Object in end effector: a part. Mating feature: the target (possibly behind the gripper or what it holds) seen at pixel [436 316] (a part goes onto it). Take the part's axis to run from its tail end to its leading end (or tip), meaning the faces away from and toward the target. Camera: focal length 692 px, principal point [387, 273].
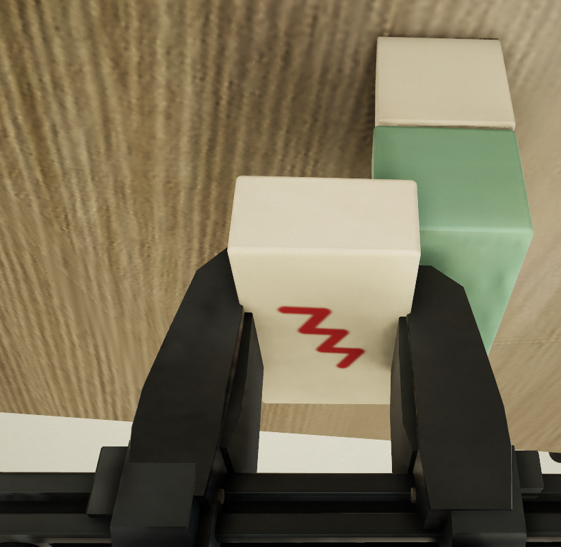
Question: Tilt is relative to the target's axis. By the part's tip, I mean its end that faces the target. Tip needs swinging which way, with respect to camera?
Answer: Away from the camera.
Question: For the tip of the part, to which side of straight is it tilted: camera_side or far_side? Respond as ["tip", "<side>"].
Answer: ["tip", "camera_side"]
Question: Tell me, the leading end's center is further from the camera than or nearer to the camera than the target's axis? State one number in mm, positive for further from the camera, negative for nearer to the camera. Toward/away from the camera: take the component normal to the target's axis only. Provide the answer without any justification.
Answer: -20.3
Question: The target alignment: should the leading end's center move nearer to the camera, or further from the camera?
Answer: Further
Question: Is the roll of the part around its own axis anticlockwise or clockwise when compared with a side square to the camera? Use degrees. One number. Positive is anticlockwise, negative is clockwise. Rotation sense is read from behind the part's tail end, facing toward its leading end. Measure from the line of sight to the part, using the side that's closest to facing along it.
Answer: 1
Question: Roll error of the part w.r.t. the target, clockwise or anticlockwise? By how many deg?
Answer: 0 deg
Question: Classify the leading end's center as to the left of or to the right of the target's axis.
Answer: Left
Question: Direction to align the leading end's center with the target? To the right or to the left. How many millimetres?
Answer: 22.2 mm right
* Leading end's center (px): [329, 276]
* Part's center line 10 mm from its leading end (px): [328, 320]
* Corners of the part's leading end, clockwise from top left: [235, 173], [419, 178], [393, 345], [266, 344]
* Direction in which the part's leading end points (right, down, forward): [-0.02, -0.84, 0.54]
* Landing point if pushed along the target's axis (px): [330, 265]
